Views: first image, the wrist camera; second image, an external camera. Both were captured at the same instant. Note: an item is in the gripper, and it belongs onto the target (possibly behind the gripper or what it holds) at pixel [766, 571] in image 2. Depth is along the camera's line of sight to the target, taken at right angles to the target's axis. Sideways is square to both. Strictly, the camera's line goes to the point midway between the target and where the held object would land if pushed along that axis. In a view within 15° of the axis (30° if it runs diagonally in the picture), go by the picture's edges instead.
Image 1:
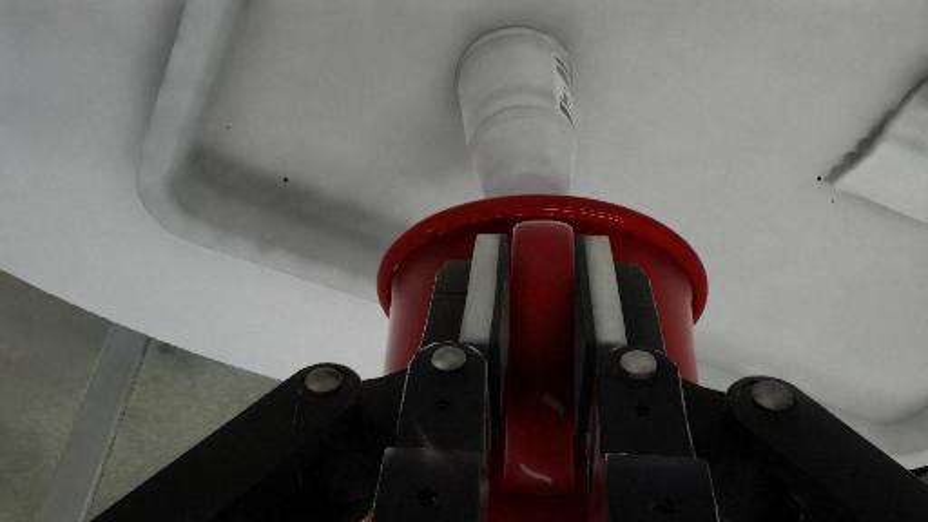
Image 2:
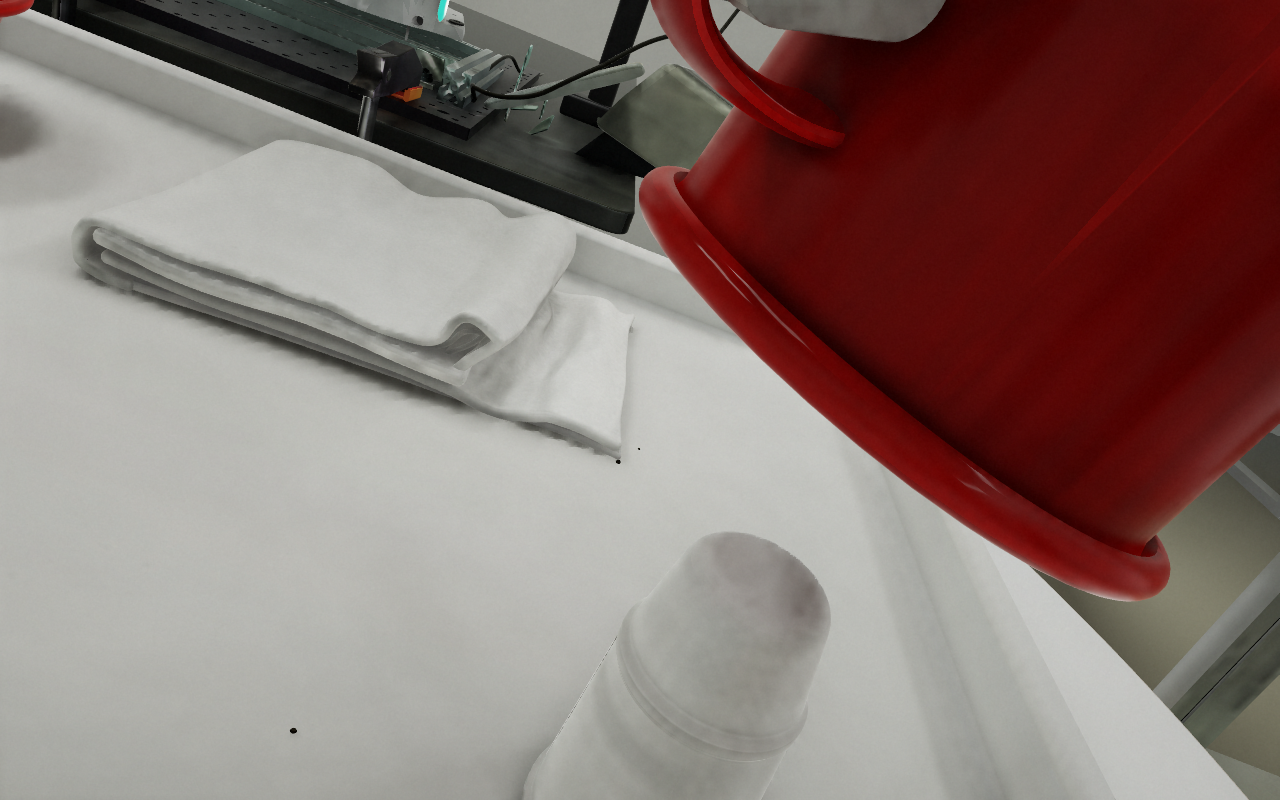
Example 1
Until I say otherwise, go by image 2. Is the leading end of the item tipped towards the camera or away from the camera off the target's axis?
Towards
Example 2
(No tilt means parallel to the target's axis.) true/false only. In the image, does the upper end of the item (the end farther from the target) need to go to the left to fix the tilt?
true
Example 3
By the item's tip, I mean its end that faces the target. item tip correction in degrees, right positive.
11
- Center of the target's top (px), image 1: (527,197)
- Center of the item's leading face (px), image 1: (538,289)
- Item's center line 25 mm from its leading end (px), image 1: (537,369)
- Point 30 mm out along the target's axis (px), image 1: (534,262)
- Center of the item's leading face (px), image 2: (879,371)
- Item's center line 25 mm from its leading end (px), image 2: (996,236)
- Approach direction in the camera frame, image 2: [-0.36, 0.83, 0.42]
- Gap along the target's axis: 41 mm
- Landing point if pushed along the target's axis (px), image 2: (767,570)
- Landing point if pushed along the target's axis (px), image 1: (528,198)
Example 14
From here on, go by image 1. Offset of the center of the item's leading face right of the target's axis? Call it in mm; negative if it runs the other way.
0
